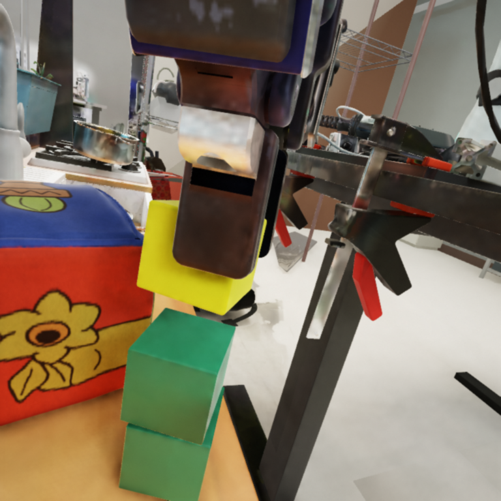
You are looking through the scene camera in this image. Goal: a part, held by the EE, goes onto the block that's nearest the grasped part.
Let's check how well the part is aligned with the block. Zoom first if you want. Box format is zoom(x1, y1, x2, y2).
zoom(40, 200, 280, 440)
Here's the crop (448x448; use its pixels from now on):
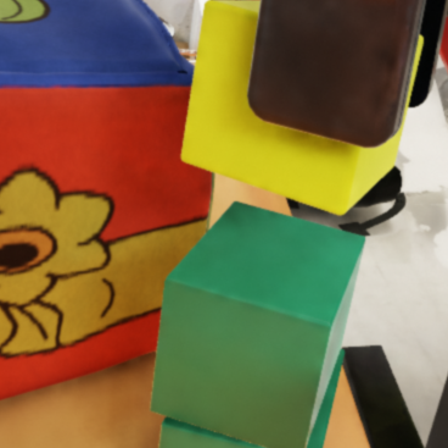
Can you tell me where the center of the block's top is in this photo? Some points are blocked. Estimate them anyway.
(276, 253)
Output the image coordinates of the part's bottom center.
(296, 165)
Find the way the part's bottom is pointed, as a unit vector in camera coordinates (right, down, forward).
[-0.23, 0.95, 0.21]
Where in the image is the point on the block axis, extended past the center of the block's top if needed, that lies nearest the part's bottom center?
(292, 166)
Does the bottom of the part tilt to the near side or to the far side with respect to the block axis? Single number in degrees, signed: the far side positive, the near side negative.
-5
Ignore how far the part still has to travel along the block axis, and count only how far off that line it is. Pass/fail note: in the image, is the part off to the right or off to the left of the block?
Off to the right
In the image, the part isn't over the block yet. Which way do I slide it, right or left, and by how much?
Left, 1 mm
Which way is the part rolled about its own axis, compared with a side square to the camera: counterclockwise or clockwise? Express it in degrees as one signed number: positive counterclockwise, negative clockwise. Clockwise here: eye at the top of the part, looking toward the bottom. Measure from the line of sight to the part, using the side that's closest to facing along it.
-21
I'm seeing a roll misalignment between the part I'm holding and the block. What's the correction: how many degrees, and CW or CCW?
8° CCW
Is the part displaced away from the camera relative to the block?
Yes
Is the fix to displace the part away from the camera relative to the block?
No
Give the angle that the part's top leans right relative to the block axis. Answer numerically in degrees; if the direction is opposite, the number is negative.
+1
